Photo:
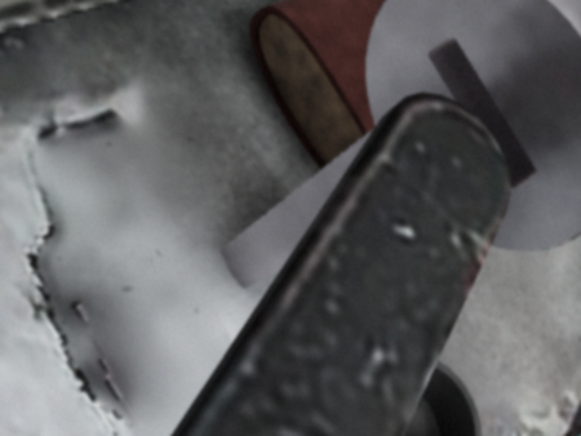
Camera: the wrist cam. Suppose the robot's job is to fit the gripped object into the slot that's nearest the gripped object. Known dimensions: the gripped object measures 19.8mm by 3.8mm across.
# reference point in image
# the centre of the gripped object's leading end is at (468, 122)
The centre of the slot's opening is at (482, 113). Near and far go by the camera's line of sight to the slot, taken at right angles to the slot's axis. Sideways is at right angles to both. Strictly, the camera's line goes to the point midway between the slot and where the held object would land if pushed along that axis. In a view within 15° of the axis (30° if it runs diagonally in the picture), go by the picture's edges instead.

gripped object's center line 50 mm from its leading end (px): (313, 400)
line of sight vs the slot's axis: 42°
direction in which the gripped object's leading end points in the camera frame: [0.34, -0.59, 0.73]
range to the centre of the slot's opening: 15.3 cm
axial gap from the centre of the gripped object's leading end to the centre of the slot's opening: 0.0031 m
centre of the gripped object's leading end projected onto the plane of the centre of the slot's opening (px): (482, 113)
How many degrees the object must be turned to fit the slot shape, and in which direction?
3° clockwise
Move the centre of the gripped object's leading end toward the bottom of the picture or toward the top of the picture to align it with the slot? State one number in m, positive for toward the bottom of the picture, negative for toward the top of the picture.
-0.0001
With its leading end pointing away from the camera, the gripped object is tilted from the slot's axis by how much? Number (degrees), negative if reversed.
7
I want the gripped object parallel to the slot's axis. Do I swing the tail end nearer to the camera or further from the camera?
further
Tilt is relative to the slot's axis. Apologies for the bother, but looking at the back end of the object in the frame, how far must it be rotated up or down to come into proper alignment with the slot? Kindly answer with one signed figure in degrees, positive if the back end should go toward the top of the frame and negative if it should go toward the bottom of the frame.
+18°
